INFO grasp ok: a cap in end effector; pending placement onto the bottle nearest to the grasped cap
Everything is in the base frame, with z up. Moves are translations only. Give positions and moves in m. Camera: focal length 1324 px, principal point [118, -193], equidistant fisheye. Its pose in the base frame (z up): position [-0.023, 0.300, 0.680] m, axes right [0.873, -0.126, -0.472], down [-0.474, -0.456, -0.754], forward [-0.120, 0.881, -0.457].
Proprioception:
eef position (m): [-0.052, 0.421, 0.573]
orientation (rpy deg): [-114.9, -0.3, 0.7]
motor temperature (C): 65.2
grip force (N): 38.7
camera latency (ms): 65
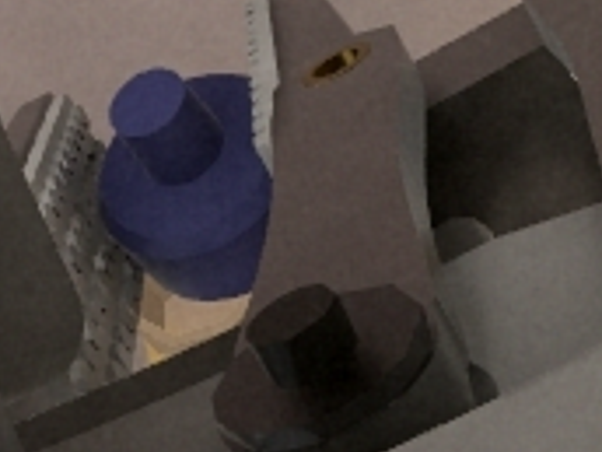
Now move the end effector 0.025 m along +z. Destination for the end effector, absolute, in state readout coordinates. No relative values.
[-0.052, 0.421, 0.598]
